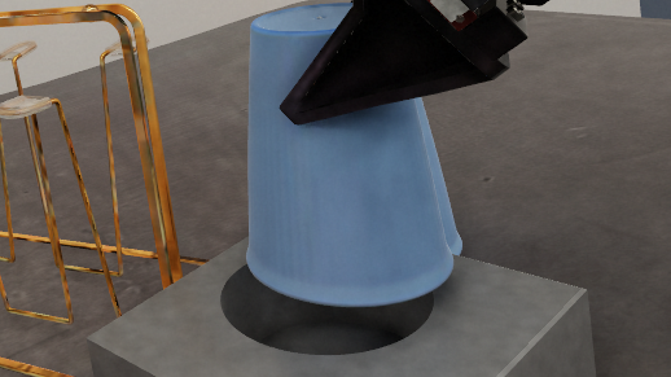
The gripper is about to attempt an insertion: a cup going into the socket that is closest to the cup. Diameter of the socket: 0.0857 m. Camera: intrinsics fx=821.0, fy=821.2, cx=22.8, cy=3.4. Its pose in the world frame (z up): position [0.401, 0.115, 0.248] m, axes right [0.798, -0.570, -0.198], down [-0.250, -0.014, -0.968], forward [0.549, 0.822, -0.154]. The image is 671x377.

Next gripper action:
Swing the cup's top 2.1° to the left, pivoting on its lower end. Move the cup 1.17 cm to the left and 1.22 cm nearer to the camera. Then guide it straight in.

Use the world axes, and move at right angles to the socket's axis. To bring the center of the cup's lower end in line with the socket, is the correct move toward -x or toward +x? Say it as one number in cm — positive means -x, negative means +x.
1.68

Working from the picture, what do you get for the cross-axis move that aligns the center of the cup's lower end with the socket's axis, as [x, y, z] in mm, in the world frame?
[-16.8, 1.7, 0.0]

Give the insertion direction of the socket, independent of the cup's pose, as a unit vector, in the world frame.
[0.00, 0.00, -1.00]

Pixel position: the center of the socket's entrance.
[322, 294]

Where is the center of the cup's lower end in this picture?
[345, 257]

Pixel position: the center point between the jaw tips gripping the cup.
[299, 90]

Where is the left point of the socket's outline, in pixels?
[220, 297]

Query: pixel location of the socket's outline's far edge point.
[316, 245]

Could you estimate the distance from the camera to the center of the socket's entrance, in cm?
39.3 cm

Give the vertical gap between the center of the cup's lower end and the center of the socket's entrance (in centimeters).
1.00 cm

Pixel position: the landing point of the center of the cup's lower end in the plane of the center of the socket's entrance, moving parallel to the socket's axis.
[348, 278]

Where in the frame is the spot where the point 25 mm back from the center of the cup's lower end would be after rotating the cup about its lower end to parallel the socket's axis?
[337, 203]

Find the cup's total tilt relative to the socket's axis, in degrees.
2.4°
